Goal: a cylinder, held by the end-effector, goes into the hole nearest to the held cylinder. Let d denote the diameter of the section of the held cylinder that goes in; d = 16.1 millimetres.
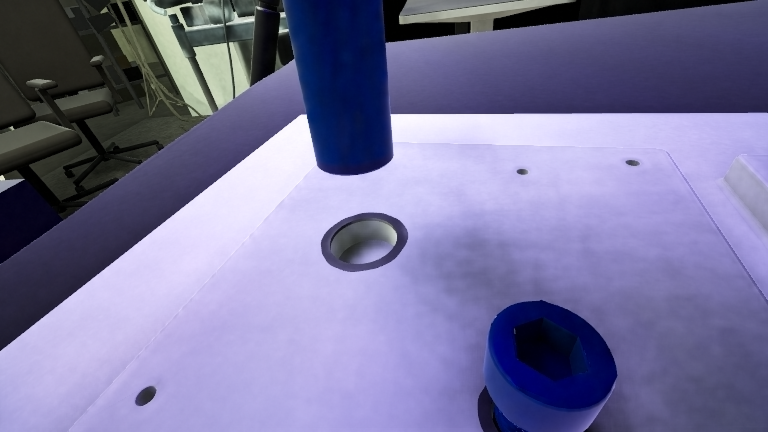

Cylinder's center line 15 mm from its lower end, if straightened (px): (340, 86)
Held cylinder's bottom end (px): (355, 159)

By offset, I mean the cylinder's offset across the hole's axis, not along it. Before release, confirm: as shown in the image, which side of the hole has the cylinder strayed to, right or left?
Right
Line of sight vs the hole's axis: 49.3°
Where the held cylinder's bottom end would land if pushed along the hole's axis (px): (371, 239)

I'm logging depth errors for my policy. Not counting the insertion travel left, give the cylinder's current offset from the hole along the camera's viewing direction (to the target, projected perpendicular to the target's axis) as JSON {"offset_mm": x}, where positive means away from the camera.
{"offset_mm": -1}

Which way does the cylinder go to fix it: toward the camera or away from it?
Away from the camera, 1 mm.
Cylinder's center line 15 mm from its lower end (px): (344, 84)
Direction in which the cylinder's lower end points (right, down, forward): [0.09, 0.84, 0.54]
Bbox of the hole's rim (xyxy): [330, 218, 397, 264]
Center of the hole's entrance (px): (363, 239)
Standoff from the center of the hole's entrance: 22 mm

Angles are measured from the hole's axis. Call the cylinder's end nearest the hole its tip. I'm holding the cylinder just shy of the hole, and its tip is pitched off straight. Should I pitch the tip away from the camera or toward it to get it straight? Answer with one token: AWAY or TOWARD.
AWAY
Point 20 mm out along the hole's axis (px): (347, 170)

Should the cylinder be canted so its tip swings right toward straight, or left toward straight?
Right

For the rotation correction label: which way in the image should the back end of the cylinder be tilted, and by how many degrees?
Left, 3.3°
